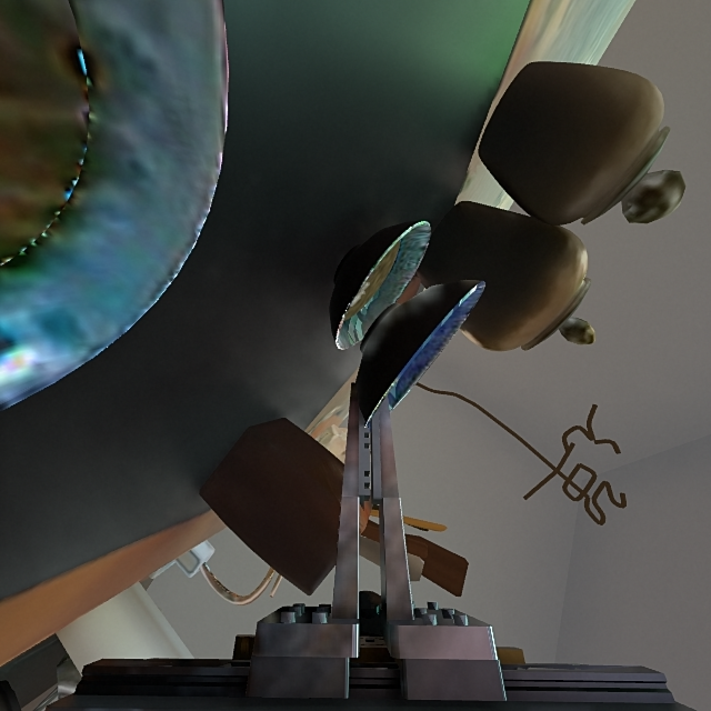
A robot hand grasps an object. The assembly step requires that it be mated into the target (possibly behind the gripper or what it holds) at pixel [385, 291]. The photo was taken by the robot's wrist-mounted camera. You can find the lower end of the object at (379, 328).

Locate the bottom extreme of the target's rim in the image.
(344, 347)
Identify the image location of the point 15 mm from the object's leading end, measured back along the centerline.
(404, 346)
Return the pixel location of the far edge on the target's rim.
(394, 302)
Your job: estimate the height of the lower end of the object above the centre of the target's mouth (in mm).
16.3
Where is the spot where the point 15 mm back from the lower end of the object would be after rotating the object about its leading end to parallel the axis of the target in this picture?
(404, 346)
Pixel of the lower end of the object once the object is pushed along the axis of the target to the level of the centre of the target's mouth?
(353, 308)
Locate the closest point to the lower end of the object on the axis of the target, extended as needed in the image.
(407, 308)
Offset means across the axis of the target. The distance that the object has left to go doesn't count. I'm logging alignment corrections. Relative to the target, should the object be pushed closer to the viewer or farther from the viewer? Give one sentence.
It should be pushed farther from the viewer.
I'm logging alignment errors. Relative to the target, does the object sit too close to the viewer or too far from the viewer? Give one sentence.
It sits too close to the viewer.
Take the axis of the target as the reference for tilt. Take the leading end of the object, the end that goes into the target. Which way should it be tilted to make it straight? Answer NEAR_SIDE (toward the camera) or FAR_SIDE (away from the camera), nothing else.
NEAR_SIDE
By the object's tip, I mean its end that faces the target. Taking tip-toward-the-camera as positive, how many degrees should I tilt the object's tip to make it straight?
4 degrees
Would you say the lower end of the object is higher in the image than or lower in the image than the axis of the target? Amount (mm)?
16.8 mm lower
